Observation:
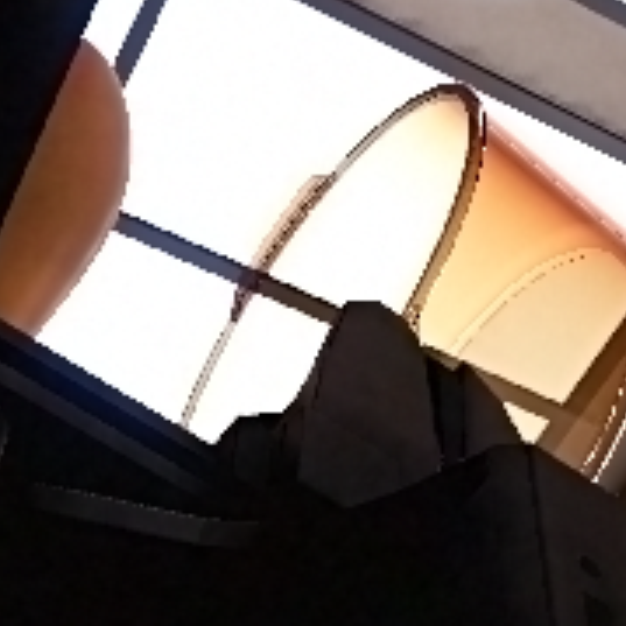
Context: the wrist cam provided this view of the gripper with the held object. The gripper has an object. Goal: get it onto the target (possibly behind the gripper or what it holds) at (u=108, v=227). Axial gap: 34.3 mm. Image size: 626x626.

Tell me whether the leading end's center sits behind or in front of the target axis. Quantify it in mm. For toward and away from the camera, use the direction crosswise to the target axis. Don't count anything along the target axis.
Can't tell exactly from this view: somewhere between 0.0 mm and 16.0 mm behind. I'd look again from closer, or from another side.
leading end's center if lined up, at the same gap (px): (320, 320)
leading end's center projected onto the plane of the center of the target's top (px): (100, 223)
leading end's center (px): (303, 312)

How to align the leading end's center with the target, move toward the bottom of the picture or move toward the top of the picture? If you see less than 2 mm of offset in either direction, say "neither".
neither
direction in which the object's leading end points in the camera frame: [-0.82, -0.51, -0.25]

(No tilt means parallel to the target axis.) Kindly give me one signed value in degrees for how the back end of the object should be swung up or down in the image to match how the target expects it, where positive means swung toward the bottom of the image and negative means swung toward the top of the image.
-9°

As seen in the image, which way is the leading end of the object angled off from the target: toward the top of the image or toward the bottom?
top
